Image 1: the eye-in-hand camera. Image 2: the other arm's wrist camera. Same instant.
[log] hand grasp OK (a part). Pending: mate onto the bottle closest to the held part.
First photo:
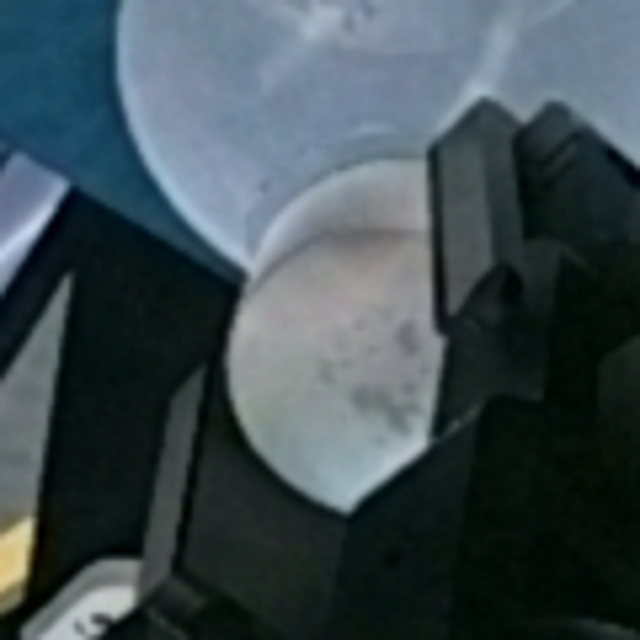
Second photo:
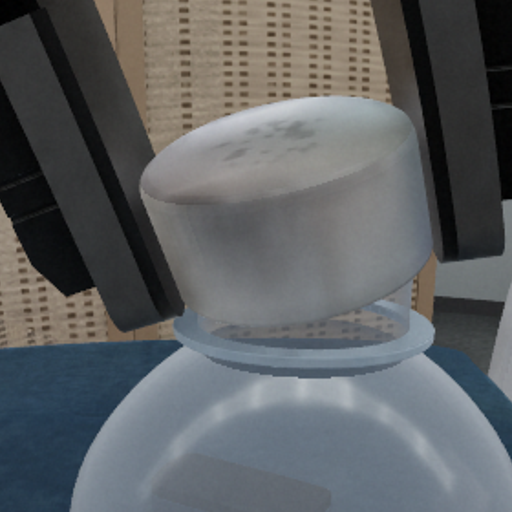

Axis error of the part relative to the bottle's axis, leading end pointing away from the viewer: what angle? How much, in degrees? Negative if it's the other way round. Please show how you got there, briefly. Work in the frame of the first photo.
Leading end at [406, 306]
10 mm back along its center line: [398, 355]
If it were straight, that would be at [405, 388]
The difference has a component of 26.6 px toward the viewer
At about 7.06 px/mm, that's 26.6 / 7.06 = 3.8 mm
Its rear end leans asin(3.8 / 10) = 22° that way, so its leading end points away from the viewer
=> 22

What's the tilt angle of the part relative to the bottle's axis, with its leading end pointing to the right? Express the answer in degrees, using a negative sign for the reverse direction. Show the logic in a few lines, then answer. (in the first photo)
Leading end at [406, 306]
10 mm back along its center line: [398, 355]
If it were straight, that would be at [405, 388]
The difference has a component of 7.2 px to the left
At about 11.02 px/mm, that's 7.2 / 11.02 = 0.7 mm
Its rear end leans asin(0.7 / 10) = 4° that way, so its leading end points to the right
=> 4

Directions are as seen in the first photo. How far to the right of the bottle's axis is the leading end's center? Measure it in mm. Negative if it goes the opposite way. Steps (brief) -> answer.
Leading end at [406, 306], bottle at [404, 246]
Gap along the axis ≈ 7.8 mm
Pushed straight on, it lands at [407, 246]
Its miss has a component of 2.1 px to the right
Scale that way ≈ 10.31 px/mm
Offset = 2.1 / 10.31 = 0.2 mm
=> 0.2

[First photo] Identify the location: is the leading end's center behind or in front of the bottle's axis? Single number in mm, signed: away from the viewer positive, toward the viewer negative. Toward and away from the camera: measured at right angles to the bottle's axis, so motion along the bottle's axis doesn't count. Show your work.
The first photo: leading end at [406, 306], bottle at [404, 246]
The second photo: leading end at [303, 254], bottle at [303, 317]
Let g be the gap along the axis, d the offset away from the first photo's camera, and s the offset to the right in the first photo
s ≈ 0.2 mm
In the first photo it looks 5.7 mm out along the axis: 0.73 g + 0.69 d = 5.7
In the second photo it looks 7.6 mm out along the axis: 0.96 g + 0.18 d + 0.19 s = 7.6
Solving: g = 7.9 mm, d = -0.1 mm
=> -0.1

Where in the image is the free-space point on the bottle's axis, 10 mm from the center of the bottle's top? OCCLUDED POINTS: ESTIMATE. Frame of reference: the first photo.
[404, 324]

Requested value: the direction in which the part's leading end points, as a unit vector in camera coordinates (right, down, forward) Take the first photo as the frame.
[0.08, -0.36, 0.93]

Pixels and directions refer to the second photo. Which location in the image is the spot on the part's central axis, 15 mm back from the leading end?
[272, 139]

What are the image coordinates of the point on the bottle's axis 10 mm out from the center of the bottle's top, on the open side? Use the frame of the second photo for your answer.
[305, 236]

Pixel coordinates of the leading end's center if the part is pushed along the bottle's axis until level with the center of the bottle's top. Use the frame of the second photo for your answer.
[302, 317]
